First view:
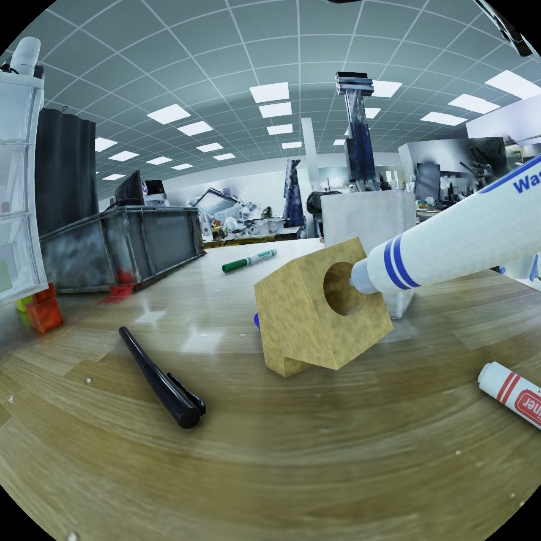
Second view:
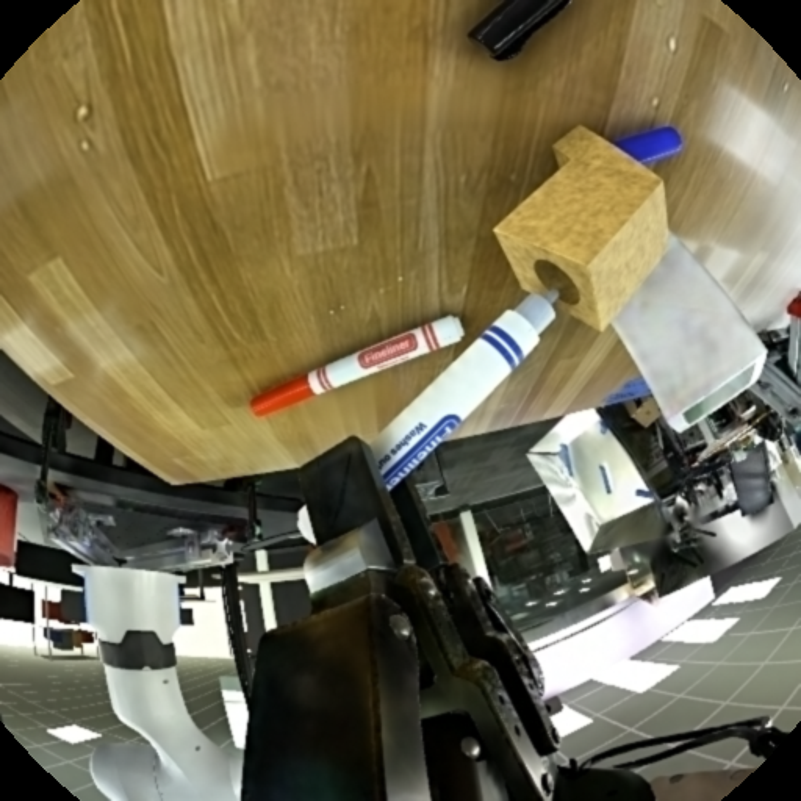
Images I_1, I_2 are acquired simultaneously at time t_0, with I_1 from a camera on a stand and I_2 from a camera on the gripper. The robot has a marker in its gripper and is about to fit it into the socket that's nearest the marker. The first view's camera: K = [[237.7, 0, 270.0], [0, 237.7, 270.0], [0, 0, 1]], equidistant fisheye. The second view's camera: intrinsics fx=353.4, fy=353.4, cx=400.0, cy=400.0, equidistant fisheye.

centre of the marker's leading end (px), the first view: [351, 282]
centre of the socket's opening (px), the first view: [346, 288]
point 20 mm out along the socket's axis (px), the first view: [387, 276]
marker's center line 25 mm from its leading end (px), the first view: [403, 263]
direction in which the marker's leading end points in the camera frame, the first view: [-0.26, 0.24, 0.94]
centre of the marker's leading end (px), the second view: [557, 290]
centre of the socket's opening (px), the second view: [556, 282]
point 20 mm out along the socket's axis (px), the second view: [517, 323]
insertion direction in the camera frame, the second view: [0.70, -0.71, -0.10]
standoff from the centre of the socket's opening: 2.1 mm
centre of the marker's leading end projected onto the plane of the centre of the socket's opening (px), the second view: [560, 286]
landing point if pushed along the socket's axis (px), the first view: [347, 283]

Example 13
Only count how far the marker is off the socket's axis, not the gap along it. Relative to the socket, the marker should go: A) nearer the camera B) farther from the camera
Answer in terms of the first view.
A

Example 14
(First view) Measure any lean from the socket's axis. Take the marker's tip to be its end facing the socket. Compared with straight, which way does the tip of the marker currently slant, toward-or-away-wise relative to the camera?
Away from the camera

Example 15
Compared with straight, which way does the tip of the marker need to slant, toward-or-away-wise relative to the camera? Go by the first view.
Toward the camera

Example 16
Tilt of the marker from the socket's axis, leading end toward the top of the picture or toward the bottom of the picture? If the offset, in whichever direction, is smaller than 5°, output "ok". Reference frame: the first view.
ok

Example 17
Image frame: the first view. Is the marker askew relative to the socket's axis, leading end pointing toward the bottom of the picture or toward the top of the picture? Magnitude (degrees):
down, 1.4°

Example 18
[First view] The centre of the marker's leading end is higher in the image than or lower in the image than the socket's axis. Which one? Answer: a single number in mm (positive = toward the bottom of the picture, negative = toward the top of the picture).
-1.7
